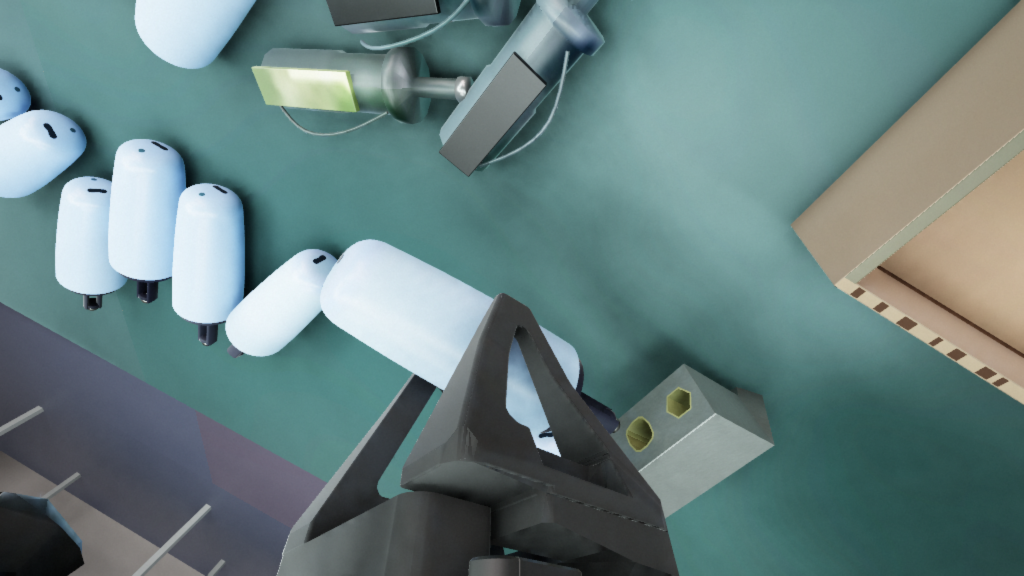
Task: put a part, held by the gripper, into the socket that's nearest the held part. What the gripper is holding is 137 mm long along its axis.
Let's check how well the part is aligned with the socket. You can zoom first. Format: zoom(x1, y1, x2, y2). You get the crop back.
zoom(580, 380, 680, 480)
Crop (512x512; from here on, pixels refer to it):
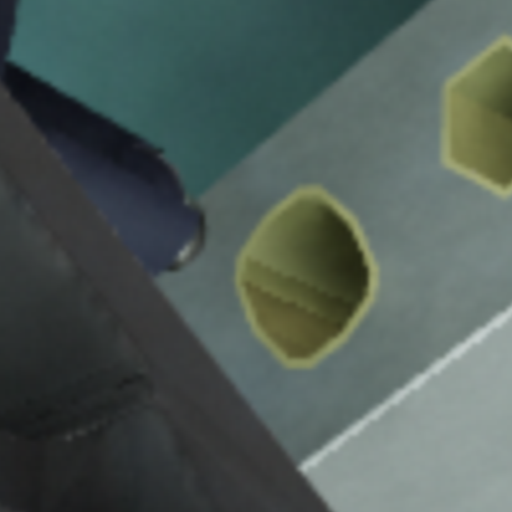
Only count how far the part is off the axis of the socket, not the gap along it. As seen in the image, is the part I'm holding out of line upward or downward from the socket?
downward
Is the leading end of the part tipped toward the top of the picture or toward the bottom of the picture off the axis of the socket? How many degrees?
3.9° down
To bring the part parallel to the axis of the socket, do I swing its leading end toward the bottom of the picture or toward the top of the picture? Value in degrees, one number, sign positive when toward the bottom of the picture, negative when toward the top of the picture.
-3.9
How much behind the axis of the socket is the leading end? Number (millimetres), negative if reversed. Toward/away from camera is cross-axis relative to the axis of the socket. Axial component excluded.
2
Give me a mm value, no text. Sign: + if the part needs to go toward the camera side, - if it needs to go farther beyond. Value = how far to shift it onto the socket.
2
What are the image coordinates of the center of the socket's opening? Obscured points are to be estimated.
[304, 275]
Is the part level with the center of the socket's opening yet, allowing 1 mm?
no
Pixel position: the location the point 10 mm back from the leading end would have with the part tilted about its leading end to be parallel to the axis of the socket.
[110, 206]
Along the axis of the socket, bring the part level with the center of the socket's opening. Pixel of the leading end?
[282, 283]
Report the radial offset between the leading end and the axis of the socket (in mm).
3
